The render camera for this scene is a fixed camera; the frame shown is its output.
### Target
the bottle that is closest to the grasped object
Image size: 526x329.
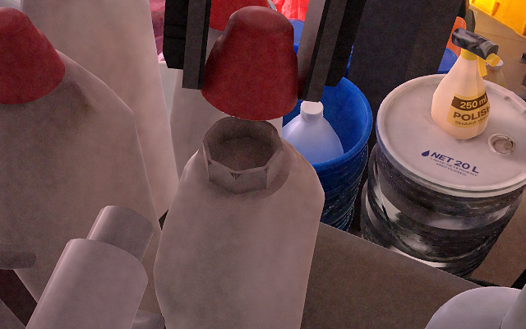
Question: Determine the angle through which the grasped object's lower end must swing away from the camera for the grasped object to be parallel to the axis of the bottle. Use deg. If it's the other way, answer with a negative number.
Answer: 8
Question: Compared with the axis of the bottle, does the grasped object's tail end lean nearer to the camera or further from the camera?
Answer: further
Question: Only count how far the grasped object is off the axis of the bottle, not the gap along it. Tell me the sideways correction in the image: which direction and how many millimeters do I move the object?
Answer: Left, 2.2 mm
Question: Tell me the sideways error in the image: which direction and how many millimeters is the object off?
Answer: Right, 2.2 mm
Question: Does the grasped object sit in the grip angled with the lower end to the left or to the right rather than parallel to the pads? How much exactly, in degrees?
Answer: 1 deg left
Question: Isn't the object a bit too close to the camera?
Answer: No
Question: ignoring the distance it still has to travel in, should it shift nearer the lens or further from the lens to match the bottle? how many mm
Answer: nearer the lens, 14.9 mm
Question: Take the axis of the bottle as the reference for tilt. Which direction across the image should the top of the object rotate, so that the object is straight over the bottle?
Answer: Left
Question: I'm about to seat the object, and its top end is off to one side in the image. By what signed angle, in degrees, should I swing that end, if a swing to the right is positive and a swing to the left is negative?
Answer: -10°
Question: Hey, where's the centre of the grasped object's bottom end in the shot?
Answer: [248, 91]
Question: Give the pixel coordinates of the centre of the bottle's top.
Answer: [242, 142]
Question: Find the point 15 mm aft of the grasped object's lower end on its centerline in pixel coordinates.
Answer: [255, 54]
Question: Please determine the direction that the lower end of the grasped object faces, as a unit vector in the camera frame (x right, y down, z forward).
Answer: [-0.18, 0.73, 0.66]
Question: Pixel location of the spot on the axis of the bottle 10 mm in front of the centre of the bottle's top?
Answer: [242, 122]
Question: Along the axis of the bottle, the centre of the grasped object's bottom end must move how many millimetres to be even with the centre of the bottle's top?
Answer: 10.2 mm
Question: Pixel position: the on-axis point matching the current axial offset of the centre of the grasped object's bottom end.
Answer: [242, 122]
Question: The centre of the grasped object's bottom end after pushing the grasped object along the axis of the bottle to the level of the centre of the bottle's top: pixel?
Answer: [248, 112]
